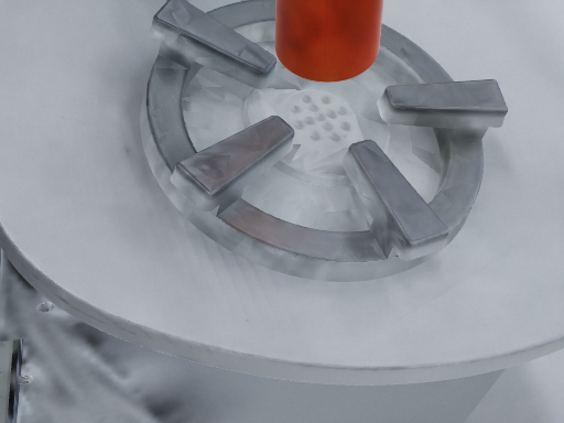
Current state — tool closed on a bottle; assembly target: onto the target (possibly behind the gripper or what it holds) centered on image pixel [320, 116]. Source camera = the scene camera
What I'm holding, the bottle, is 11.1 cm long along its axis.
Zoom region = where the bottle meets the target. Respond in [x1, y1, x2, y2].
[130, 0, 390, 260]
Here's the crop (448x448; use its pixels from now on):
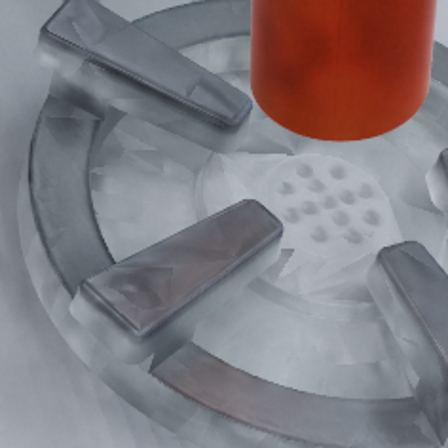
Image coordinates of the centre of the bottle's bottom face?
(339, 83)
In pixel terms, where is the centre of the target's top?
(328, 199)
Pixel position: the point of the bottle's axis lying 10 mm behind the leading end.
(340, 44)
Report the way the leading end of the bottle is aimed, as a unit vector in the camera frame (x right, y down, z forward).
[0.01, 0.65, 0.76]
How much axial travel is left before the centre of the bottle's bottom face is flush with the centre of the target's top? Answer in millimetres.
39.4 mm
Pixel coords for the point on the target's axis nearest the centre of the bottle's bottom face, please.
(377, 69)
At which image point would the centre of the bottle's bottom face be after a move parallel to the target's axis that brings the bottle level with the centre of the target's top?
(292, 214)
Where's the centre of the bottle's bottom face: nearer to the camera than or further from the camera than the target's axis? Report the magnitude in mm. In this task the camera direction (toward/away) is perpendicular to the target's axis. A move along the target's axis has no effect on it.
Nearer, 8.0 mm
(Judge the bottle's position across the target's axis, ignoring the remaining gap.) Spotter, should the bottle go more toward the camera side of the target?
No
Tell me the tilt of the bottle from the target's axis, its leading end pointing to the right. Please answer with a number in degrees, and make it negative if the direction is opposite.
14
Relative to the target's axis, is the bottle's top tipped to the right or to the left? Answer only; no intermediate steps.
Left
